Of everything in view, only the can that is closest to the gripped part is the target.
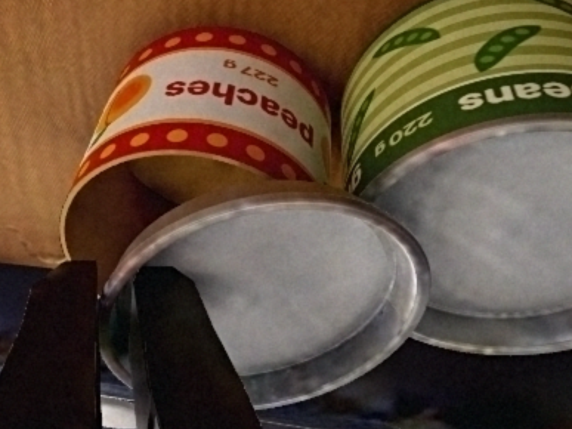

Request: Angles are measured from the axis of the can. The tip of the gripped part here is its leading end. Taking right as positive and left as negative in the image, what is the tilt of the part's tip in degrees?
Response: -16°
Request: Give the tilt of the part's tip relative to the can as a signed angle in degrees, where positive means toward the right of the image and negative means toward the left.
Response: -16°
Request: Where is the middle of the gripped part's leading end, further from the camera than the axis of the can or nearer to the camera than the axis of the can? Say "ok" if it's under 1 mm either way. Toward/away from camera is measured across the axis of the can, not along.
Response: Nearer
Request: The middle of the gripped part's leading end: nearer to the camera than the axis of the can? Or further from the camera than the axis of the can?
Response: Nearer
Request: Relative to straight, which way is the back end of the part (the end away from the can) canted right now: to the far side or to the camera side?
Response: Camera side
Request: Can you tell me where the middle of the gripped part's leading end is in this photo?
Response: (253, 289)
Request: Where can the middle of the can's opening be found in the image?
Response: (190, 256)
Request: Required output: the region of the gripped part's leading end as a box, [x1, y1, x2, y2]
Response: [109, 178, 398, 371]
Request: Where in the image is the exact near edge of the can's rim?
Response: (201, 154)
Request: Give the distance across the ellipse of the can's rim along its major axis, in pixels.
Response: 264 px
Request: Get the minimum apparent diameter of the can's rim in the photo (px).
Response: 176 px
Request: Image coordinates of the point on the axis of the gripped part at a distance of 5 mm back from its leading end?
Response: (258, 308)
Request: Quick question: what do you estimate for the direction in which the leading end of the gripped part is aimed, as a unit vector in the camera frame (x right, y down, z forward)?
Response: [-0.09, -0.70, 0.71]
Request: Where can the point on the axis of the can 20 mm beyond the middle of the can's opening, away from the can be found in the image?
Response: (177, 323)
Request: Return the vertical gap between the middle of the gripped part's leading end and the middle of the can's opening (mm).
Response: 16.0 mm
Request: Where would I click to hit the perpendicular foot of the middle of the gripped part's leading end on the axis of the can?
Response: (179, 308)
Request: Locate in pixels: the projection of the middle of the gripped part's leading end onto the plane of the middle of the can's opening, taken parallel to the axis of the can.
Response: (259, 235)
